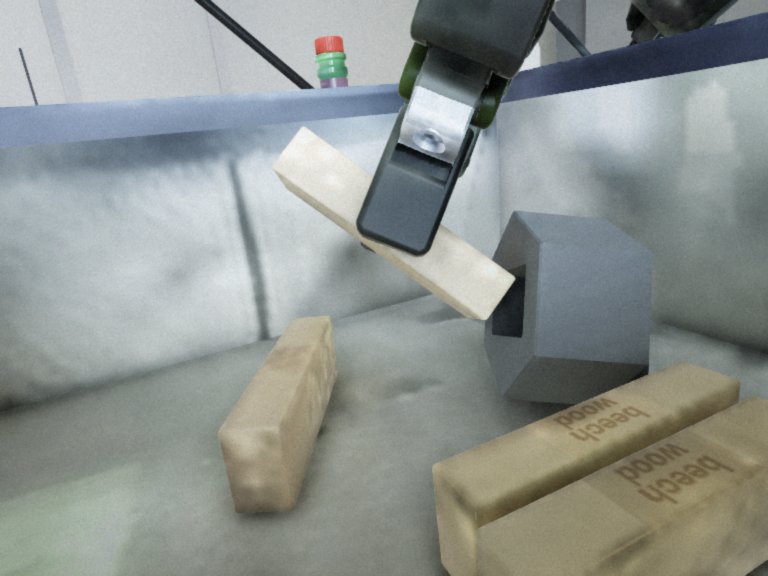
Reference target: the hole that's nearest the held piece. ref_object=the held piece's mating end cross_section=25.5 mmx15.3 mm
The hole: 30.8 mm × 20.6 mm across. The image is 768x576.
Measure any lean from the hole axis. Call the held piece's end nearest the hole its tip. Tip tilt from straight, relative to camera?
2° toward the camera.

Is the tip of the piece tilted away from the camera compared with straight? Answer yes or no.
no

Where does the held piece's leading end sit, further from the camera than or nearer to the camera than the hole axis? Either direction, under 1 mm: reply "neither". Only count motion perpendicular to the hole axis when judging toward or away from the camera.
neither

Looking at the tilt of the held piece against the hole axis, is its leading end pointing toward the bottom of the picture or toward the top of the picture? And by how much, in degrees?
Down, 31°

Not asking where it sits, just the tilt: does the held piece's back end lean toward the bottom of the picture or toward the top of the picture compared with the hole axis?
Up

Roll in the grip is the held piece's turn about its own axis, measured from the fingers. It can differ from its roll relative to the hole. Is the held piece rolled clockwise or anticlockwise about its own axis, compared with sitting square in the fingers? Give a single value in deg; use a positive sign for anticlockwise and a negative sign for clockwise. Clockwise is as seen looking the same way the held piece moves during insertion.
+1
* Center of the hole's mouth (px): (507, 303)
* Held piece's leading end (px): (490, 300)
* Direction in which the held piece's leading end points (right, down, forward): [0.81, 0.59, 0.00]
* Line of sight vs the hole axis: 73°
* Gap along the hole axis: 5 mm
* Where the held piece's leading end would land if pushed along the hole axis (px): (507, 301)
